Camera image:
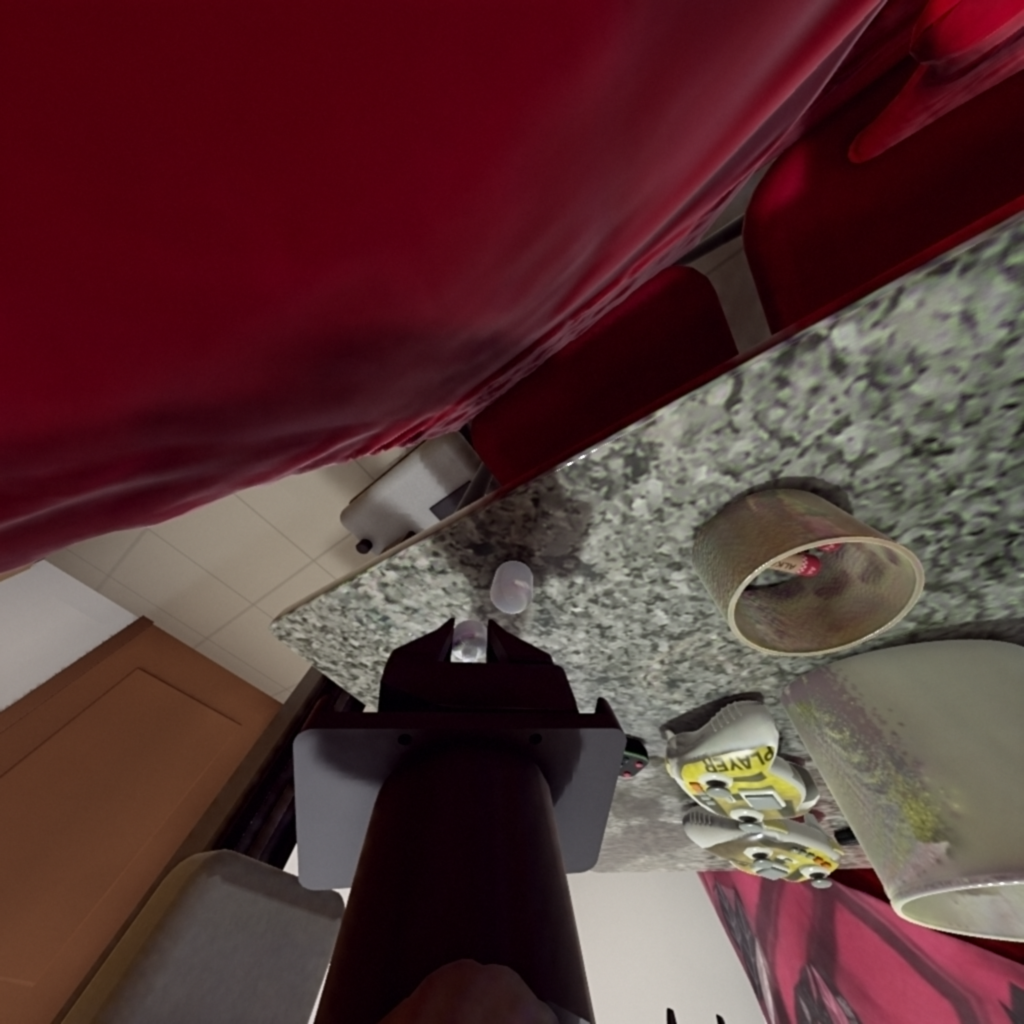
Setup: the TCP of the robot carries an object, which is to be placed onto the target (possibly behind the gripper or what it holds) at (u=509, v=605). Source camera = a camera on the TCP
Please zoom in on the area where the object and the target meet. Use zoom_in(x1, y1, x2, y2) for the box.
zoom_in(400, 560, 570, 730)
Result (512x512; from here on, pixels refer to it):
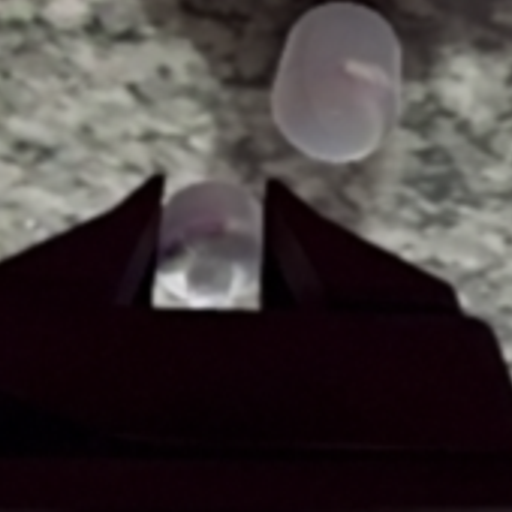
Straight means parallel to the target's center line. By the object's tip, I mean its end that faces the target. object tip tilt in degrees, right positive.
-10
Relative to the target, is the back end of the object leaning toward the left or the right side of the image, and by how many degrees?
Toward the right side, 10 degrees
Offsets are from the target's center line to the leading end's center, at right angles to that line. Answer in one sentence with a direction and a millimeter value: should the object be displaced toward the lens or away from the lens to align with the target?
It should be displaced 17 mm toward the lens.
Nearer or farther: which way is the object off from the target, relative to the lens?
Farther
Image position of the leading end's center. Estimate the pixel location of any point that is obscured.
[211, 217]
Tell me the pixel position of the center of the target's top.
[330, 136]
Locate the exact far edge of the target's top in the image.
[324, 162]
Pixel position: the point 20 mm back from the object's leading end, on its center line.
[208, 294]
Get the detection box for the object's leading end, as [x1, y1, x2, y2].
[159, 177, 263, 255]
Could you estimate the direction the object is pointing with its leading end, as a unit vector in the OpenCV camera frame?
[-0.09, -0.42, 0.91]
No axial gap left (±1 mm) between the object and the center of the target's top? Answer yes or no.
No
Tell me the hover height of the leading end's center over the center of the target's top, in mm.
14 mm
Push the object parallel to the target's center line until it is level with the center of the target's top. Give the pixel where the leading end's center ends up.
[225, 168]
